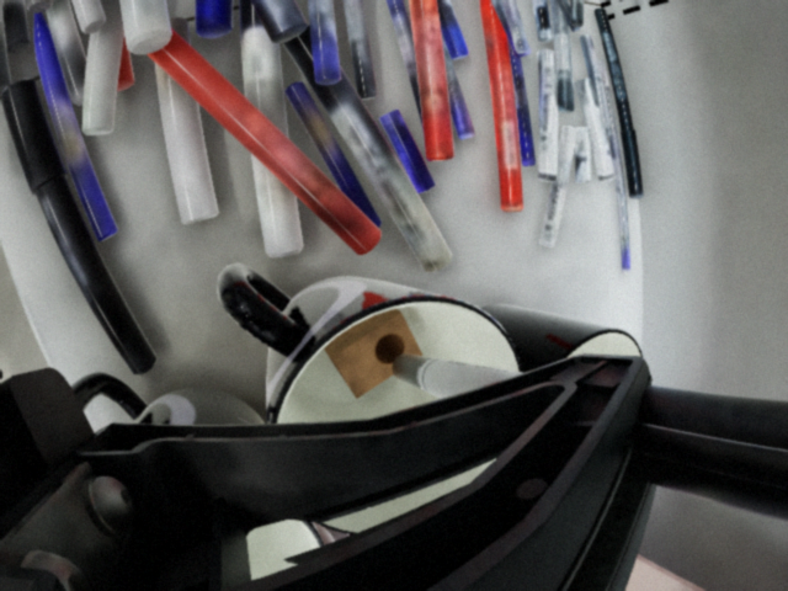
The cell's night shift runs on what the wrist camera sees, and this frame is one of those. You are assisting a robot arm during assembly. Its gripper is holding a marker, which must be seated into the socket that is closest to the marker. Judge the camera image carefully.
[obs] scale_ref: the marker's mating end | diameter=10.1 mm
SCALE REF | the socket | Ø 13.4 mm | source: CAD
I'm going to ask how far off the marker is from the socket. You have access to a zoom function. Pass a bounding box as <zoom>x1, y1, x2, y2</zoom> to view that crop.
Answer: <zoom>300, 290, 460, 450</zoom>
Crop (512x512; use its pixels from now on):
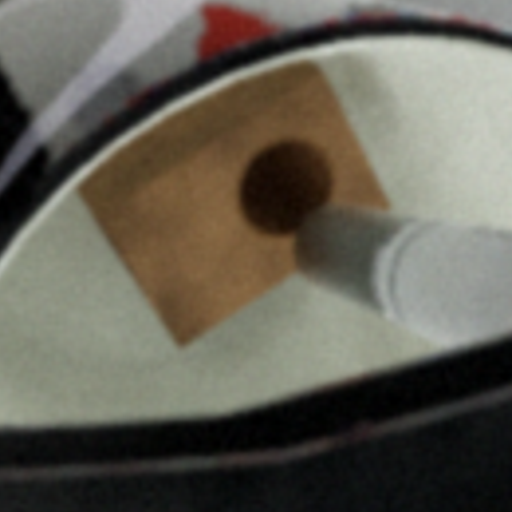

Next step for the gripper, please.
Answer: Tilt the marker's rear end 5 deg right and 17 deg down in the image, pivoting on its leading end. Move the marker 5.8 mm right and 4.3 mm down in the image. Then slide it straight in.

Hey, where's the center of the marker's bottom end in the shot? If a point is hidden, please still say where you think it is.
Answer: (334, 246)

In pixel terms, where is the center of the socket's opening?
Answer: (286, 188)

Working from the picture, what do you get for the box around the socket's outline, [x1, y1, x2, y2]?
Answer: [240, 141, 331, 234]

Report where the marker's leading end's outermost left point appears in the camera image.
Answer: (291, 253)

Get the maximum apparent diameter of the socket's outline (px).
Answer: 100 px

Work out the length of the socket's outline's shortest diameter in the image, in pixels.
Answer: 86 px

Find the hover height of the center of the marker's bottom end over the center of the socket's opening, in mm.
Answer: 28.9 mm

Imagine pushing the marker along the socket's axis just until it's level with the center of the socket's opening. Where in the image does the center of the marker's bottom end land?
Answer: (246, 164)
